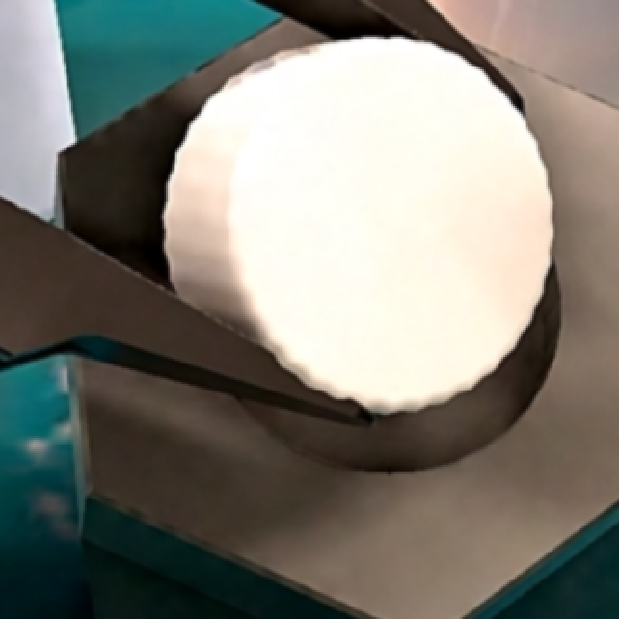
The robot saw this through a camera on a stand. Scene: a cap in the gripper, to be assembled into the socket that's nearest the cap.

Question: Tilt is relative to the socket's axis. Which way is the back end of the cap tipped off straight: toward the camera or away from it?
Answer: The back end is tipped toward the camera.
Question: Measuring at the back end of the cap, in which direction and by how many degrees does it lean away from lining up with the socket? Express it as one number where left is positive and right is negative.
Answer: -27°
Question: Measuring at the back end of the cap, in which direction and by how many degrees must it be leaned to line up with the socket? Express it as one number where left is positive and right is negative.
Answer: +27°
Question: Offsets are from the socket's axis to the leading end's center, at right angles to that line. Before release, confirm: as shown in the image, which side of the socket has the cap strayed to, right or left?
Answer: Left
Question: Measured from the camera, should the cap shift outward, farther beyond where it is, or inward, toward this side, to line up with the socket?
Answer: Inward
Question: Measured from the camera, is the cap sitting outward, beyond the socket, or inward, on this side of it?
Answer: Outward
